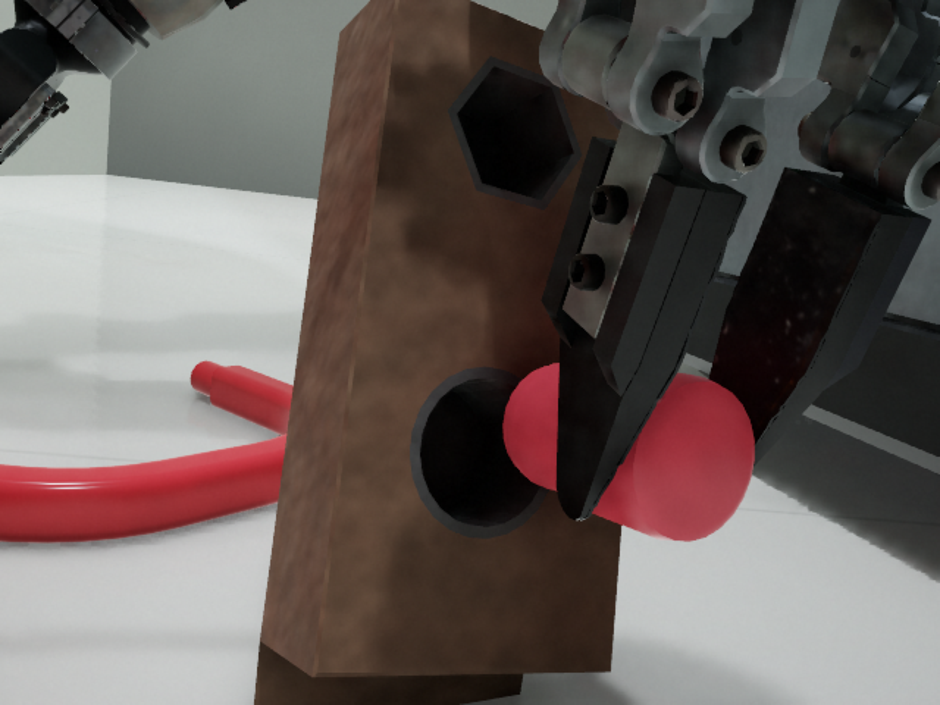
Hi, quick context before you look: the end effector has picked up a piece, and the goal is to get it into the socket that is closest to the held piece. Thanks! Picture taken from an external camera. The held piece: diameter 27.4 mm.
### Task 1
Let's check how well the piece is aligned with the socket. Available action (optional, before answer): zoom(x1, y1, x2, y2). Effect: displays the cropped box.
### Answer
zoom(400, 230, 850, 680)
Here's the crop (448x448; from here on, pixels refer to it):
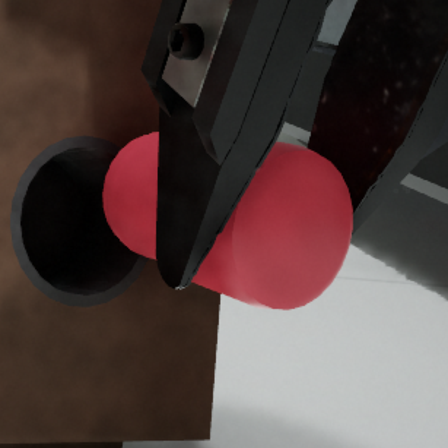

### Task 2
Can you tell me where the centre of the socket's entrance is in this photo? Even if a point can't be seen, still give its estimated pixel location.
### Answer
(86, 220)

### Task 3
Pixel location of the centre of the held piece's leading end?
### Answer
(152, 191)

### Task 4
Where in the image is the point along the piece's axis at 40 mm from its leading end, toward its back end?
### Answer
(293, 230)

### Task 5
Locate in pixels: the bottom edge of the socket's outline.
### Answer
(85, 295)

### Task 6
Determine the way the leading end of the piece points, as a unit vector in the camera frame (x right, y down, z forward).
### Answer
[-0.49, -0.08, 0.87]

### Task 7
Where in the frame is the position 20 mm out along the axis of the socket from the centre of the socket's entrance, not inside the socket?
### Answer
(144, 222)

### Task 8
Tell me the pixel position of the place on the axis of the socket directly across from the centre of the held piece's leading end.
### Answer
(95, 221)

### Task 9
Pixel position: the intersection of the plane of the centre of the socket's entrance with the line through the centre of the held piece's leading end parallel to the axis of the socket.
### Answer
(143, 192)

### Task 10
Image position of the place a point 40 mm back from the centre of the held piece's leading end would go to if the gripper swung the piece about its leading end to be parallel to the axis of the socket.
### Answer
(295, 189)

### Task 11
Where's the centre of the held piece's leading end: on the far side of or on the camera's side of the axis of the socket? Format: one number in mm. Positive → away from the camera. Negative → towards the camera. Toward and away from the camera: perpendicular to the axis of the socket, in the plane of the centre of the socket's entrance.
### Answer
13.5

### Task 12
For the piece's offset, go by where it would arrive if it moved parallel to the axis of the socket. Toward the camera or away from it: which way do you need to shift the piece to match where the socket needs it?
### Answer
Toward

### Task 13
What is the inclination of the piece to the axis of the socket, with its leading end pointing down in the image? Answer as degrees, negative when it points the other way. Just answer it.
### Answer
-9
